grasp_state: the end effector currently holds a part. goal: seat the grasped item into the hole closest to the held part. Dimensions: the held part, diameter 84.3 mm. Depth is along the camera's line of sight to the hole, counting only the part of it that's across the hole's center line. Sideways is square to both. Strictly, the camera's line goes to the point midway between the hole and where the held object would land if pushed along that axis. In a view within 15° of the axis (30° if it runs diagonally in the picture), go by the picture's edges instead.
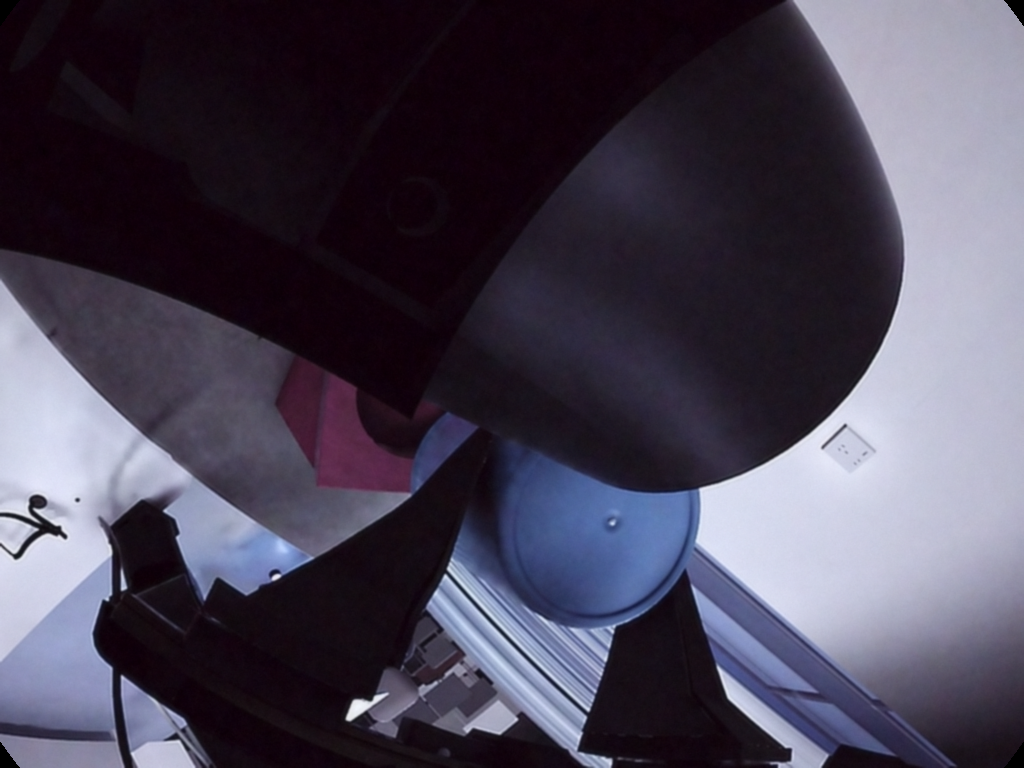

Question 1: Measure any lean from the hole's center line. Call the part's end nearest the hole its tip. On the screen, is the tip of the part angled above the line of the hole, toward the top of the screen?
No
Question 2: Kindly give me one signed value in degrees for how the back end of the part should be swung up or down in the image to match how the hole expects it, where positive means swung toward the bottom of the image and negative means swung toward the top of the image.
+4.7°
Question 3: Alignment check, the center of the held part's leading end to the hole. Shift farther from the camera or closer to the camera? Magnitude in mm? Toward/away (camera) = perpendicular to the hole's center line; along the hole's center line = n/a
Closer, 22 mm
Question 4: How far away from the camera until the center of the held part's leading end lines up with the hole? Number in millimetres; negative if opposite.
-22
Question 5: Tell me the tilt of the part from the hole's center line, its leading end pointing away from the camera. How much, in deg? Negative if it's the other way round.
16.4
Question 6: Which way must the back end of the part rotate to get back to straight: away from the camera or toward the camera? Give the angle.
Away from the camera, 16.4°
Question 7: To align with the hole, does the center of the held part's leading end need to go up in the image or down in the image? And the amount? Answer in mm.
Up, 24 mm
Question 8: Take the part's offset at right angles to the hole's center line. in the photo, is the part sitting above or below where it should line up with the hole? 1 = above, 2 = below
2
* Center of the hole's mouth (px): [418, 397]
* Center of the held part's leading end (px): [500, 484]
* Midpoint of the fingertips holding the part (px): [577, 485]
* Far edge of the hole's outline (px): [469, 423]
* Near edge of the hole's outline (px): [363, 367]
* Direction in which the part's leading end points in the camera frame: [-0.27, 0.14, 0.95]
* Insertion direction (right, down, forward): [-0.48, -0.07, 0.88]
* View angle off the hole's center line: 17.0 degrees
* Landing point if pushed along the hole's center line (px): [430, 441]
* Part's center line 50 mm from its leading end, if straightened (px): [560, 518]
